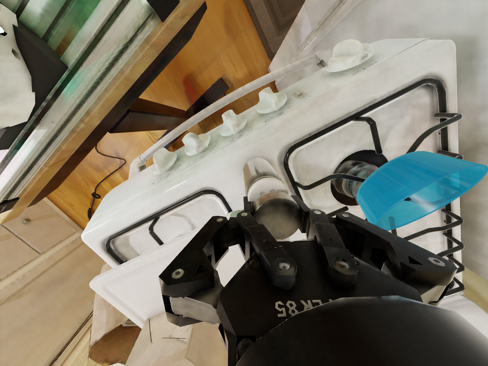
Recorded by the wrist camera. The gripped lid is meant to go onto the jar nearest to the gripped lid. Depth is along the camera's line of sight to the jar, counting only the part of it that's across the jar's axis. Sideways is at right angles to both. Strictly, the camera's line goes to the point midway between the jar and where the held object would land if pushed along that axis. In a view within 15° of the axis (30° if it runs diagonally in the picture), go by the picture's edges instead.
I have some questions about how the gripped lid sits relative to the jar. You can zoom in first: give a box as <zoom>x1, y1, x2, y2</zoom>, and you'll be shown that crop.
<zoom>200, 140, 310, 250</zoom>
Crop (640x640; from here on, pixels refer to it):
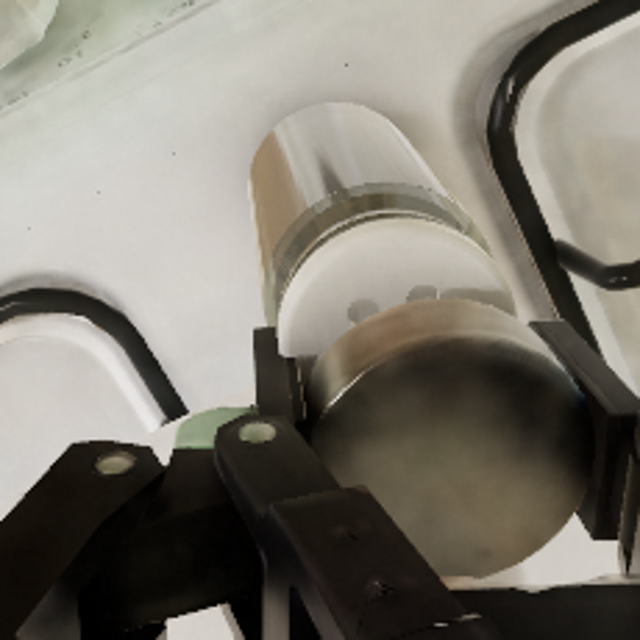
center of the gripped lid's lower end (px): x=430, y=419
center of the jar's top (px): x=400, y=342
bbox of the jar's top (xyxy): [280, 229, 519, 445]
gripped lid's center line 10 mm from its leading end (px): x=445, y=454
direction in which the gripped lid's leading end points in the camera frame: [-0.05, -0.35, 0.94]
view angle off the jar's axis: 28°
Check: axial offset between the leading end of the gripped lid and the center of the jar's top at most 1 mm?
no
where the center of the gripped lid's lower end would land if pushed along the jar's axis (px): x=423, y=402
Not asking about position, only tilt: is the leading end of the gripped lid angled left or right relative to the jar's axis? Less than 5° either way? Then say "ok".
ok
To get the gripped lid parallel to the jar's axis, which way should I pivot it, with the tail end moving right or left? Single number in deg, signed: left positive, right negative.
0
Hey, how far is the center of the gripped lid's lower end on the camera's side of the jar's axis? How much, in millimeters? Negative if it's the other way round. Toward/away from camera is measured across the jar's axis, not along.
-12.0
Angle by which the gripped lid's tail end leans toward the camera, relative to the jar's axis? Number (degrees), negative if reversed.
0
